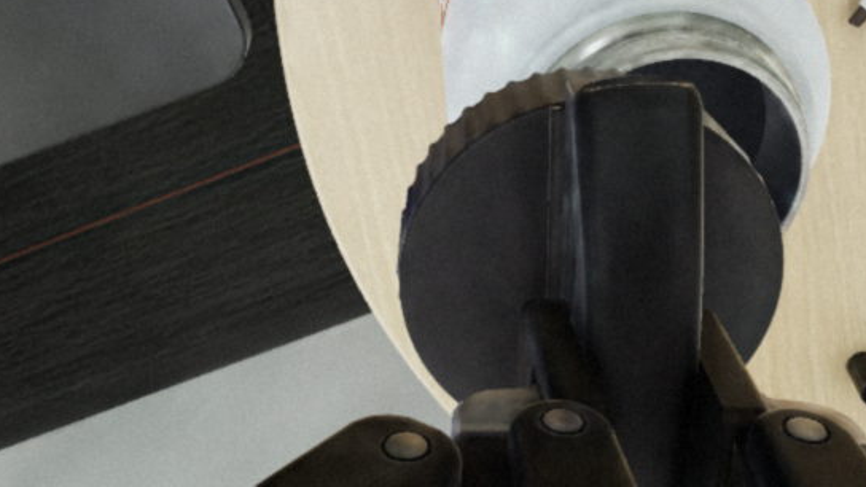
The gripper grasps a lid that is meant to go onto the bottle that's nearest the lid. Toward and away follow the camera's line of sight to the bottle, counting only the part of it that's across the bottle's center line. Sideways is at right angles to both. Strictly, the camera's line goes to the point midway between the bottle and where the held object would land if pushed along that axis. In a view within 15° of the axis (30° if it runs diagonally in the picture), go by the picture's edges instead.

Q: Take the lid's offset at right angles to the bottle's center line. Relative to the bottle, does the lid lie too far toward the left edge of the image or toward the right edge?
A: It lies too far toward the left edge.

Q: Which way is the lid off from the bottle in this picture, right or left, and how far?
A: Left, 21.6 mm

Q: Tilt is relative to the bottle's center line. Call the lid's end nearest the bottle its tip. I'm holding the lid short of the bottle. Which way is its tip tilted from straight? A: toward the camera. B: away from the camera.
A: B

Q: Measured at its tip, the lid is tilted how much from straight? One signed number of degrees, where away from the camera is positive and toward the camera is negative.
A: +5.9°

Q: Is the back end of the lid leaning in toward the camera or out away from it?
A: toward
